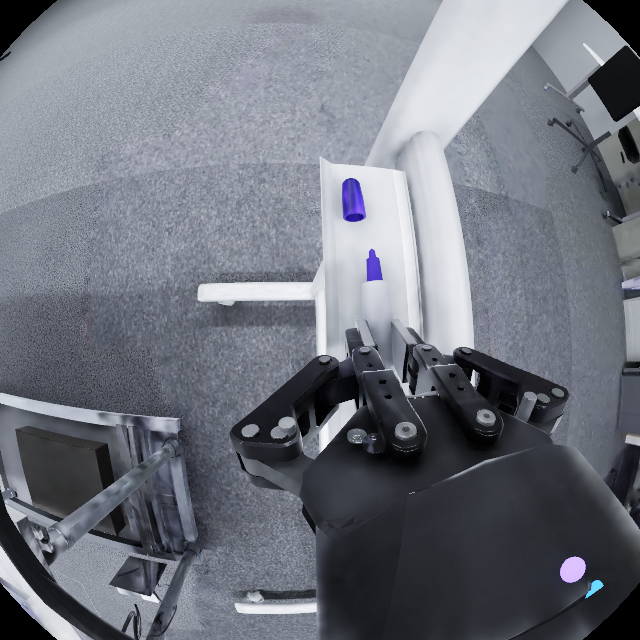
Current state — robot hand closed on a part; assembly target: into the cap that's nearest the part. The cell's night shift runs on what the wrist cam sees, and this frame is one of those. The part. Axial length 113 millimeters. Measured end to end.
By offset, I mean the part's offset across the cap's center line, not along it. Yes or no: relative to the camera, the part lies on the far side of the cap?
No
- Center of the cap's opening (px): [354, 217]
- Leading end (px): [371, 248]
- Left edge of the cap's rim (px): [345, 218]
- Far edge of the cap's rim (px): [355, 221]
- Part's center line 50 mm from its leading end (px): [379, 329]
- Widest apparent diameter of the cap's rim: 18 px
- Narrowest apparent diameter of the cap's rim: 8 px
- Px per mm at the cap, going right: 1.5
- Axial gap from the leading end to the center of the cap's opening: 23.3 mm
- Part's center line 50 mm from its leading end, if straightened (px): [378, 329]
